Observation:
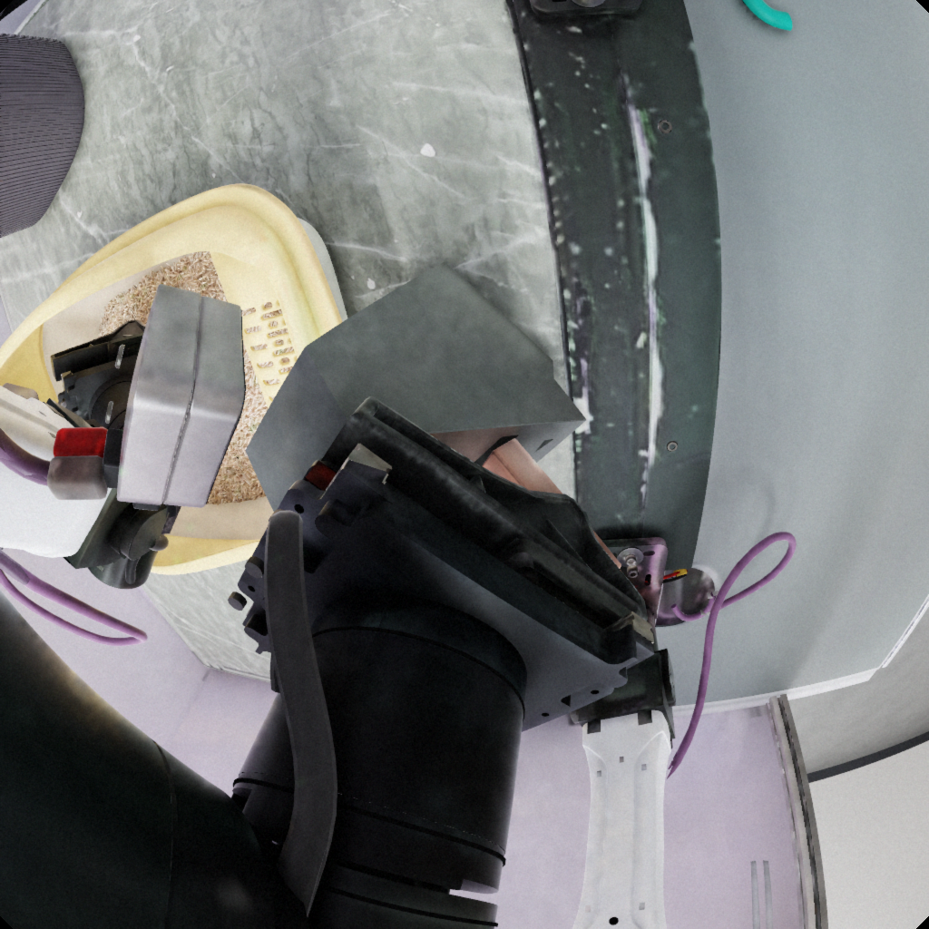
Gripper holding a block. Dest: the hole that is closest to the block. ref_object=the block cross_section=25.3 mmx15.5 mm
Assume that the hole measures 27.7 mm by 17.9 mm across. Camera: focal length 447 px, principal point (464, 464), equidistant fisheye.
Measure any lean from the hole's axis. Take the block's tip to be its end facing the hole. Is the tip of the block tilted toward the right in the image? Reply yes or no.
no
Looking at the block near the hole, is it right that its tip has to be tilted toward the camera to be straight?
No
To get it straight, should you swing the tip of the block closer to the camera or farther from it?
farther
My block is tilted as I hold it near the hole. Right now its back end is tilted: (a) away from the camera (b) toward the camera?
a
